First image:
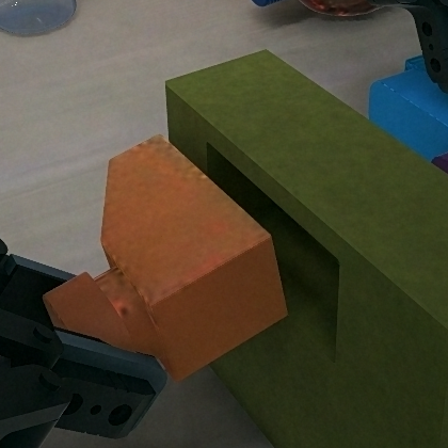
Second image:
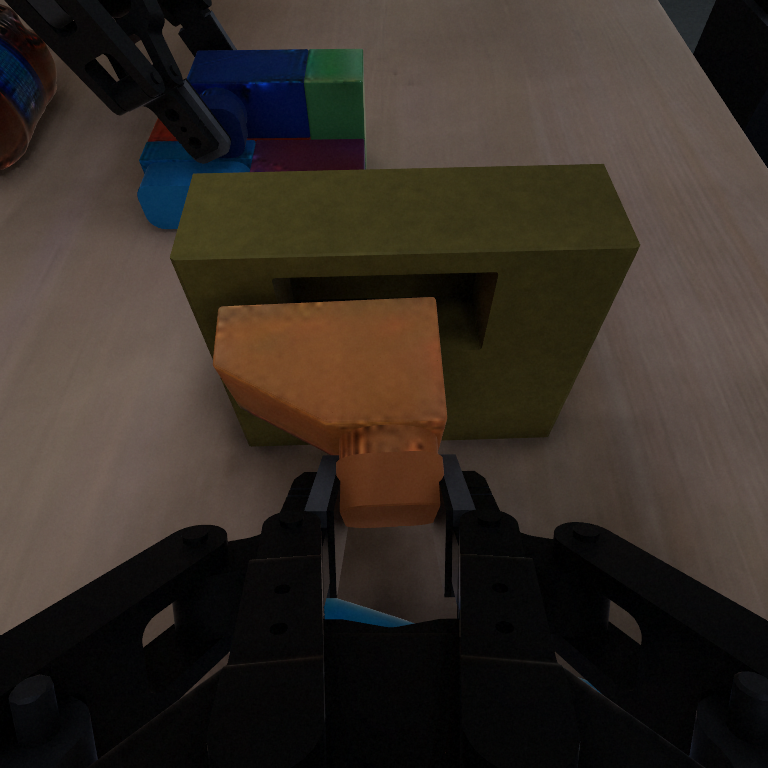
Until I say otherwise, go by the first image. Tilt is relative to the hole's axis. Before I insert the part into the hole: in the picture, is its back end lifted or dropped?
Dropped

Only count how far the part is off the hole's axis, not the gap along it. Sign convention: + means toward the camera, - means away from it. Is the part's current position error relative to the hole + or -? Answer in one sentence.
The error is -.

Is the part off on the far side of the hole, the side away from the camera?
Yes

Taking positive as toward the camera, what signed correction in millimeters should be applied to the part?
+11.5 mm

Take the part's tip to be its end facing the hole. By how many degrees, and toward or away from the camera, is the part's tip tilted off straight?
6 degrees, toward the camera.

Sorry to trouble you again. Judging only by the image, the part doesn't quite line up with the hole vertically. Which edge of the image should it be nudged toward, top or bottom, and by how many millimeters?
Bottom, 11.8 mm

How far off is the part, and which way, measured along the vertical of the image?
11.8 mm toward the top

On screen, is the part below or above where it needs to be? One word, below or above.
above
